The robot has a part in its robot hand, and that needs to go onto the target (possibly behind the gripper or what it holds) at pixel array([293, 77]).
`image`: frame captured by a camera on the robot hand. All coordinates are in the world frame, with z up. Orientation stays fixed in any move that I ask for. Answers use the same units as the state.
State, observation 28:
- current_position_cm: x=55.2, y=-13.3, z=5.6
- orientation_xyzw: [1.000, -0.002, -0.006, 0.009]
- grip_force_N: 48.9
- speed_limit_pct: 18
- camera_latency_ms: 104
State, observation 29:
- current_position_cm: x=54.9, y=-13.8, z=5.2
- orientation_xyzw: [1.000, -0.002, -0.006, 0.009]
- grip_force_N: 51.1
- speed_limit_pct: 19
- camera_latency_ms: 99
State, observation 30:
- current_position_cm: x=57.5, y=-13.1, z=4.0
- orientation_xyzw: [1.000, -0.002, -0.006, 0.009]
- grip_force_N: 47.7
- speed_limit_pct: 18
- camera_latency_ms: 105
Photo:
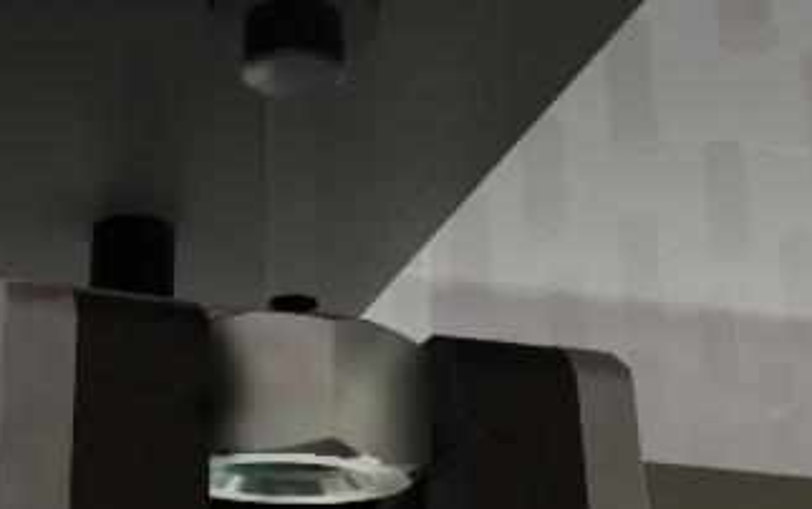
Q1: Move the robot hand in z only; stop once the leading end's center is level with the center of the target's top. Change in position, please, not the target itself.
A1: x=0.0, y=0.0, z=-2.3
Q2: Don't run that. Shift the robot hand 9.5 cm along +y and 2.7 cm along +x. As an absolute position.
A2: x=60.2, y=-3.6, z=4.0
